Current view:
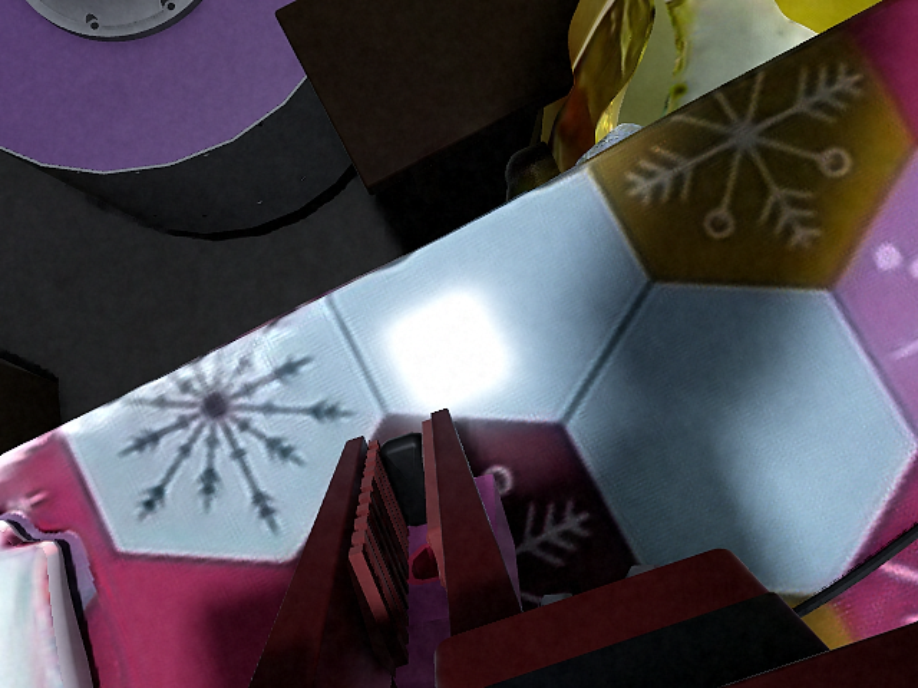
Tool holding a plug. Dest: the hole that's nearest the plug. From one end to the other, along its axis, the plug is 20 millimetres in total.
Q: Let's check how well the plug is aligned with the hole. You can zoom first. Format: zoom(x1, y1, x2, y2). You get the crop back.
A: zoom(320, 350, 620, 650)
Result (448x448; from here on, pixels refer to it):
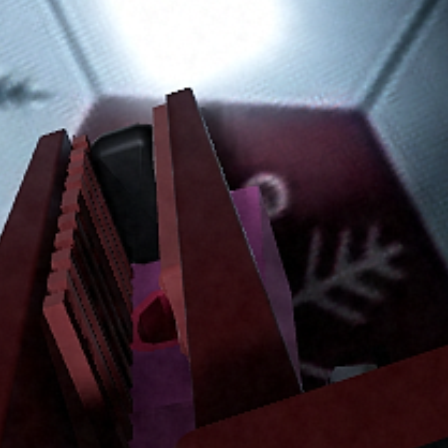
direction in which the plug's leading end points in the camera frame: [0.31, 0.93, 0.20]
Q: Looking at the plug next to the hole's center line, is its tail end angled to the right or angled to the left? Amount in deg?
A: 0°
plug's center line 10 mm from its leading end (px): x=141, y=193
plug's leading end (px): x=164, y=255
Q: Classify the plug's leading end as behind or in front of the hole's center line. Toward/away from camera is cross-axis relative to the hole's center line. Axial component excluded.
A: in front
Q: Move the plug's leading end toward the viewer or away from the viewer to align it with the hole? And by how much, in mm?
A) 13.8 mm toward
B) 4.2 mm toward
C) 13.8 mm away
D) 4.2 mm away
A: D
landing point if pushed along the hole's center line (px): x=190, y=330
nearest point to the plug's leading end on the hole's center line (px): x=157, y=239
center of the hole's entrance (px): x=183, y=313
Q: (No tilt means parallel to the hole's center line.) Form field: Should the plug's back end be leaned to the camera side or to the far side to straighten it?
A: The back end should be leaned 9° to the camera side.
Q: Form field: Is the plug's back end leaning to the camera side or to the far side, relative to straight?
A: The back end leans 9° to the far side.
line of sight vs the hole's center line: 51°
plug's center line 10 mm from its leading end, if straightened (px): x=143, y=197
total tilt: 9°
